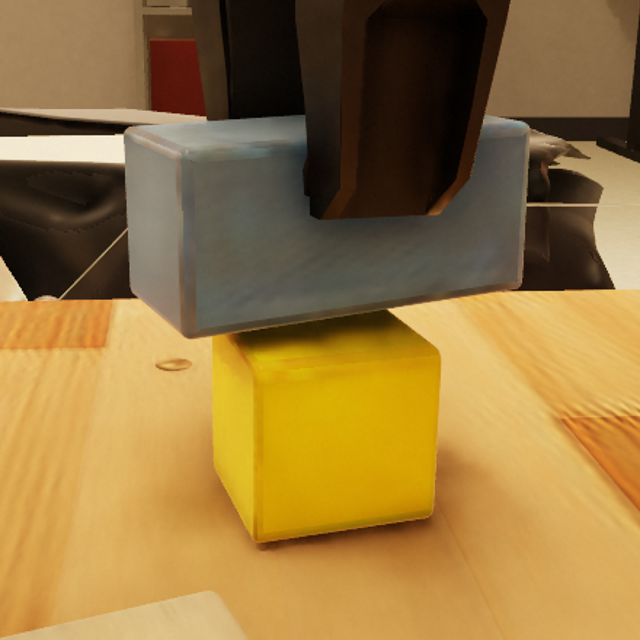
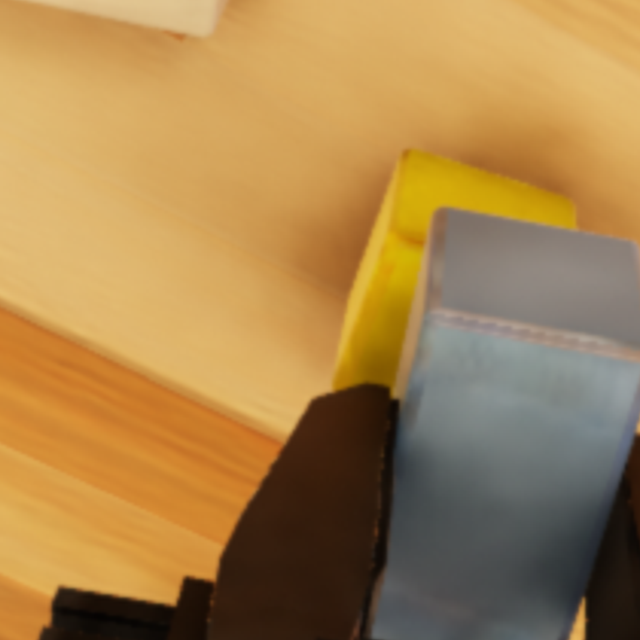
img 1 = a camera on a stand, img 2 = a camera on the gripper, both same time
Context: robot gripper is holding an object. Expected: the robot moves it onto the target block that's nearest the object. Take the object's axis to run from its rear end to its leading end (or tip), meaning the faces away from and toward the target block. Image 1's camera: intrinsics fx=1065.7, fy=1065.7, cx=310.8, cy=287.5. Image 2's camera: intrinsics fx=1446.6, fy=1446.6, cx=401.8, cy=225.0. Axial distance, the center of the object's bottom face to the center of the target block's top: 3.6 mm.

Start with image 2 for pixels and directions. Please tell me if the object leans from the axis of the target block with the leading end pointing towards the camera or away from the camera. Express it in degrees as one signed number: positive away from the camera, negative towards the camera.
1
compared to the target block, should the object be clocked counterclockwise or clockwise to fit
clockwise
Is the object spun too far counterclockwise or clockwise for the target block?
Counterclockwise
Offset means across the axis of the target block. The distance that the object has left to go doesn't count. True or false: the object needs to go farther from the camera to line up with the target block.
False
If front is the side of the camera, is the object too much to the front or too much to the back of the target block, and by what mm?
Too much to the back, 5.6 mm.
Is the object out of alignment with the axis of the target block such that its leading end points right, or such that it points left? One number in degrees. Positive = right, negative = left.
-1
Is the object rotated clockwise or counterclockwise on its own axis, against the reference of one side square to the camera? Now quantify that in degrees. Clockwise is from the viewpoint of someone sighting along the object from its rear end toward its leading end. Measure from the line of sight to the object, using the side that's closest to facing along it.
12° clockwise
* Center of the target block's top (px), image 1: (321, 328)
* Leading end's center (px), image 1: (327, 292)
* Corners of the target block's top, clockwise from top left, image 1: (209, 309), (377, 296), (445, 349), (252, 367)
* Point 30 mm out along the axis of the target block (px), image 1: (325, 144)
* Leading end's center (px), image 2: (493, 396)
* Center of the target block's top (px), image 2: (452, 348)
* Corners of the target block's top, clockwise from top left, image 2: (389, 233), (583, 295), (509, 454), (328, 398)
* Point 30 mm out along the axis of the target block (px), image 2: (442, 480)
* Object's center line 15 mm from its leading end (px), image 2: (493, 460)
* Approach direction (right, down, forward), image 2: [0.07, -0.49, 0.87]
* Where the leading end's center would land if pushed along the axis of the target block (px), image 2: (494, 382)
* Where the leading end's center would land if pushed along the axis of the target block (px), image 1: (326, 312)
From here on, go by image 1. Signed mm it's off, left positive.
-0.8 mm
